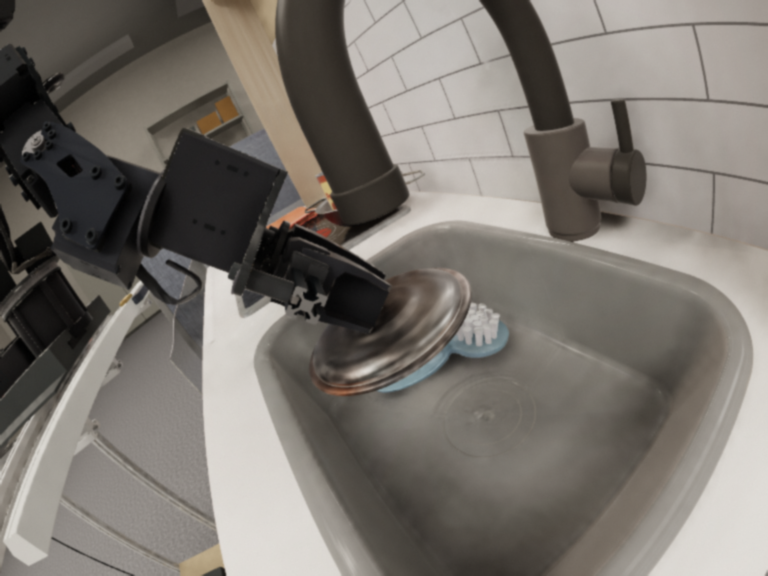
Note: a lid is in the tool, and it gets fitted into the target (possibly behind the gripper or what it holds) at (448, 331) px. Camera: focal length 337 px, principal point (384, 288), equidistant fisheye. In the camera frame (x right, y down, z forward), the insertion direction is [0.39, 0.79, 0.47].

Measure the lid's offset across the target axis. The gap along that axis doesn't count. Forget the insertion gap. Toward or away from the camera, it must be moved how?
Toward the camera
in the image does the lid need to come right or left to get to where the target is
right
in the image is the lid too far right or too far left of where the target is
too far left
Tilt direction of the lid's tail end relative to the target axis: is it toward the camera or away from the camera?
away
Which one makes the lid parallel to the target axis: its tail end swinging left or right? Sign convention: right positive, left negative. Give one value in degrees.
+6
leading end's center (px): (385, 324)
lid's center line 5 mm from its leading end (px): (380, 317)
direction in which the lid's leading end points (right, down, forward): [0.49, 0.78, 0.38]
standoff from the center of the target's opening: 6 mm
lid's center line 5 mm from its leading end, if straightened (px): (381, 317)
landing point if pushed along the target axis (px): (390, 333)
